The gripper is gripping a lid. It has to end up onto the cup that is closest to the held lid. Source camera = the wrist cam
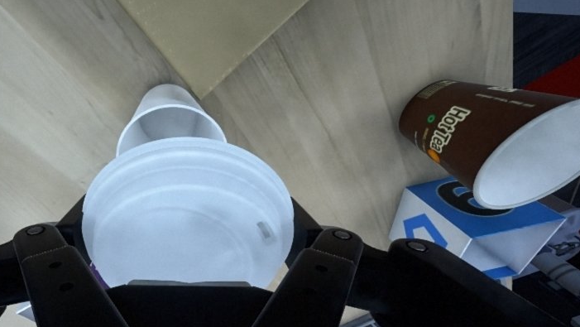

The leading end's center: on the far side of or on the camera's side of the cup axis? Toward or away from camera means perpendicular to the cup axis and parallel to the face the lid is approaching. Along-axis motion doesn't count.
Camera's side

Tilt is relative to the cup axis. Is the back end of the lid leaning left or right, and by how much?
Left, 6°

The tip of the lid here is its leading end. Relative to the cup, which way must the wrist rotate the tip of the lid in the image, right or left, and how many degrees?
Left, 6 degrees

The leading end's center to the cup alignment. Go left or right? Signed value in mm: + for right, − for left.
-2.9

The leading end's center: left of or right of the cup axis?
Right
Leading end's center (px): [187, 235]
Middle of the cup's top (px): [173, 161]
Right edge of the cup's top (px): [228, 154]
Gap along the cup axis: 88.3 mm
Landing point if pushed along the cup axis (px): [175, 142]
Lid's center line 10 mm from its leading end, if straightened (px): [190, 253]
